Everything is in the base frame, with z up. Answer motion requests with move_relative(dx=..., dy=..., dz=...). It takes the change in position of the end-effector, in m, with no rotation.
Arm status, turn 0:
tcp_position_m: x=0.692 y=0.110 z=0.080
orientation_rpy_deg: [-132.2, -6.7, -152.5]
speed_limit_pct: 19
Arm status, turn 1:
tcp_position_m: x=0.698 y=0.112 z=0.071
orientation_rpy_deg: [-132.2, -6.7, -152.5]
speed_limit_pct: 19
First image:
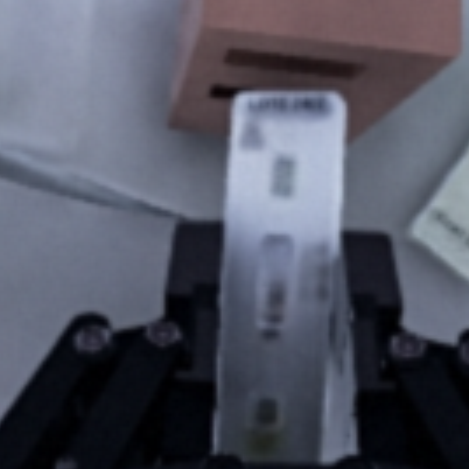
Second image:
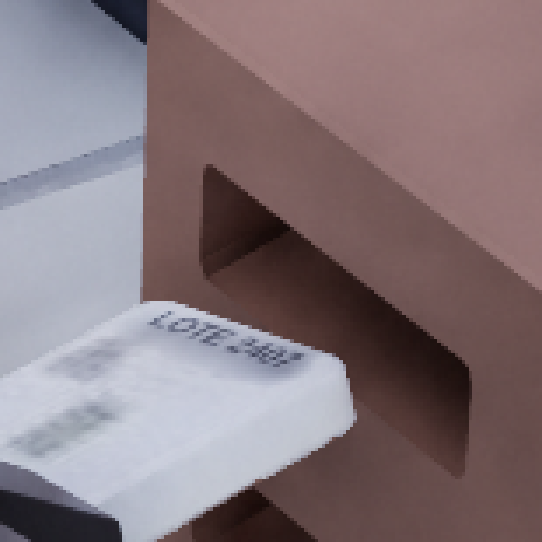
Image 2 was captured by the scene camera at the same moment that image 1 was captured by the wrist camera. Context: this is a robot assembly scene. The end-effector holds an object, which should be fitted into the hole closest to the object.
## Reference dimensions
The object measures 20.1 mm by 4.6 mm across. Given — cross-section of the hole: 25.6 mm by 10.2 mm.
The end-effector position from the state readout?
x=0.698 y=0.112 z=0.071
